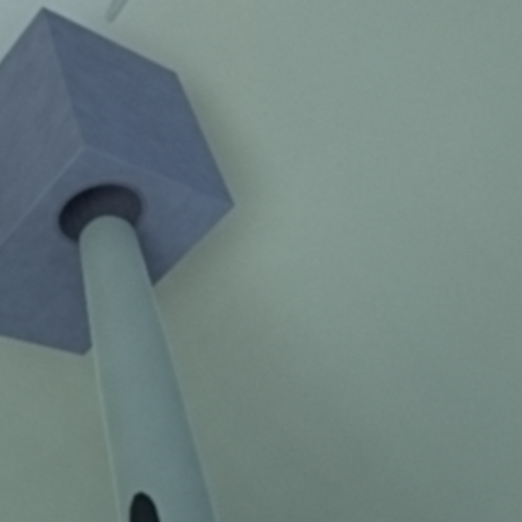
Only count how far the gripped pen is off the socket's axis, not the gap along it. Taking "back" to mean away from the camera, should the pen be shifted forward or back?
forward
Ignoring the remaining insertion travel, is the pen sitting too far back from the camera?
Yes.
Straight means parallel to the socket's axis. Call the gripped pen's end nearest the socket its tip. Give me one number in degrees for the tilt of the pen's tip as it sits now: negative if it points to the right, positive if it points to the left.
-3°
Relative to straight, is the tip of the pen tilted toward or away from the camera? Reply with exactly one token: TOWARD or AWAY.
AWAY
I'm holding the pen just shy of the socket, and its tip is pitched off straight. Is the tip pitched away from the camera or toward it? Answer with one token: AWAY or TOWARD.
AWAY
